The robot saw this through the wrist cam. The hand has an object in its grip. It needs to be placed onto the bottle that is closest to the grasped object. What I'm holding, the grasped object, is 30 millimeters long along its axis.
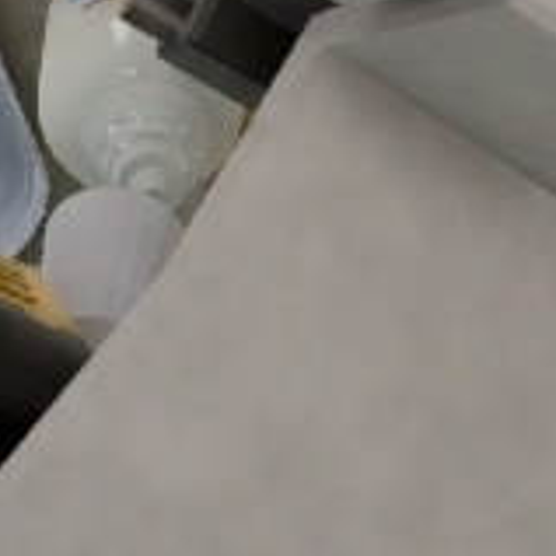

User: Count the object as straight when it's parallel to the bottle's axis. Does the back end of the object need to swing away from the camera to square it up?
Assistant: No
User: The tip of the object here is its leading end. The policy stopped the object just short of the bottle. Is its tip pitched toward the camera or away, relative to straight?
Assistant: Its tip is pitched toward the camera.
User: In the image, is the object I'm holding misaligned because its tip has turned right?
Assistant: Yes
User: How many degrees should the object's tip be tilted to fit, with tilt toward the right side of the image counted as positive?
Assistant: -8.6°
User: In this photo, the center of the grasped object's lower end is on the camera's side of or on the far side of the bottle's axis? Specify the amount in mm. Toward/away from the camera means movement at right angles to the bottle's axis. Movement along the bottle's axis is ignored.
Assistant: 5.2 mm to the far side
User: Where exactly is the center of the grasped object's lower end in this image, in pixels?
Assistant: (116, 243)
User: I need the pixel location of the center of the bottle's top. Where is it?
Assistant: (153, 201)
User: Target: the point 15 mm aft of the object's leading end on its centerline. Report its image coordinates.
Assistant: (105, 300)
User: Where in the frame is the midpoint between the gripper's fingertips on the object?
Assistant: (87, 332)
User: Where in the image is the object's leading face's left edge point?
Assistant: (45, 242)
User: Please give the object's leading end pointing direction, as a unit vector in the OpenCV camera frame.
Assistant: [0.11, -0.69, 0.72]
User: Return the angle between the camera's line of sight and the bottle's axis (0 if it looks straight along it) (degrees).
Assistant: 23.8
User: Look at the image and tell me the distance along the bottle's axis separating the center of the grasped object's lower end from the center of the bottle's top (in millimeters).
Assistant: 5.3
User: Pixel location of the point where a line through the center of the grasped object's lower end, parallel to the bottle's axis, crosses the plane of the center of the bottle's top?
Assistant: (116, 230)
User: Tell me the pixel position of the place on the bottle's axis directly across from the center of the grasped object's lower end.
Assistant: (154, 213)
